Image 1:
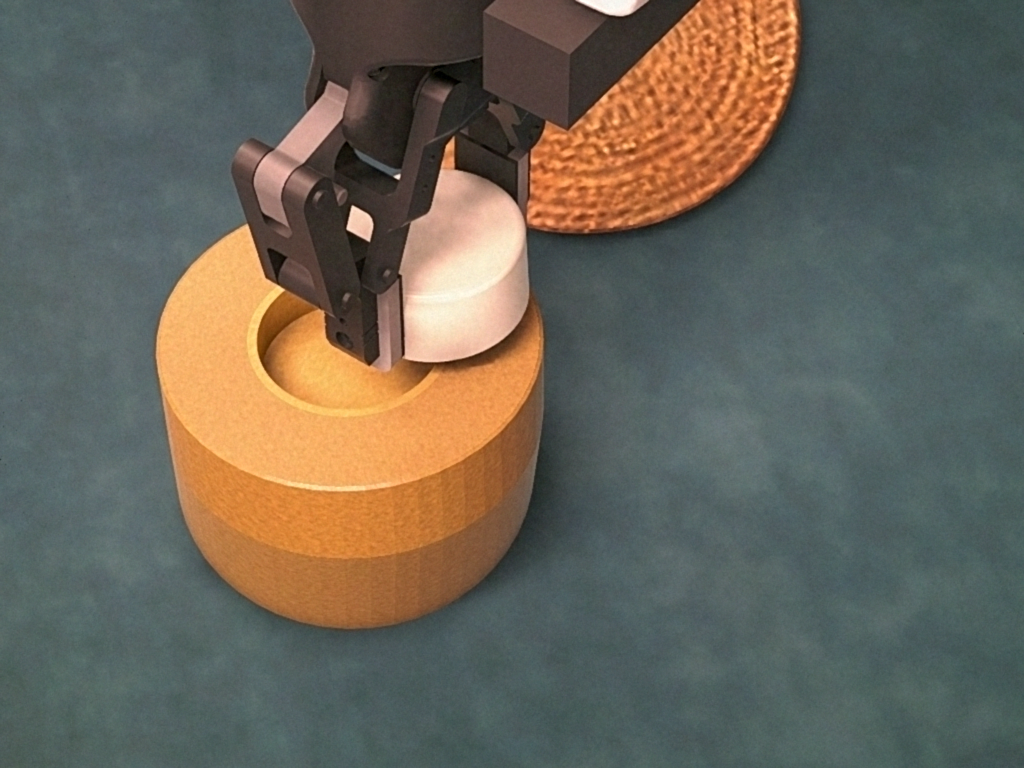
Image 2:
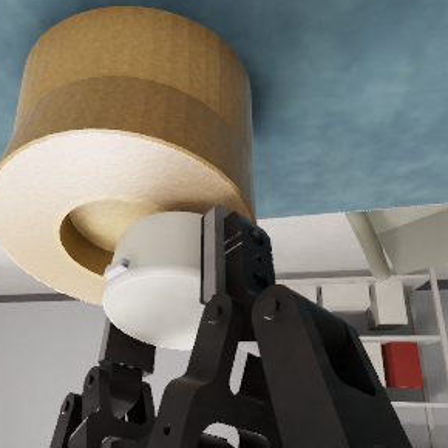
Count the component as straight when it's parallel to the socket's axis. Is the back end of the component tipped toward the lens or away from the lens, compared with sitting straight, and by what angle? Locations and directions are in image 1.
Away from the lens, 2°

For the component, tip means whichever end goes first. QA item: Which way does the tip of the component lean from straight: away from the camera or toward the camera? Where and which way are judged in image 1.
The tip leans 2° toward the camera.

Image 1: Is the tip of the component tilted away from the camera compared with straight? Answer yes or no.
no

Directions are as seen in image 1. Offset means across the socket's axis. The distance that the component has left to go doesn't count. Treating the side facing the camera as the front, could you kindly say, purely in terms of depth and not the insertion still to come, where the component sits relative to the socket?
Behind it

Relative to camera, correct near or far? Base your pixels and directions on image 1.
Near

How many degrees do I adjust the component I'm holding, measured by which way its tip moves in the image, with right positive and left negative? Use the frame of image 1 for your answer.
-2°

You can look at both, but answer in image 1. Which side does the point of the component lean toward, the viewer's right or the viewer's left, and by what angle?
The viewer's right, 2°

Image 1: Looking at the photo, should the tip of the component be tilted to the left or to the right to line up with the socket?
To the left.

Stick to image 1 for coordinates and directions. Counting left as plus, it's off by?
-27 mm

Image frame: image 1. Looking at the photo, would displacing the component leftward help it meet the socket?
Yes
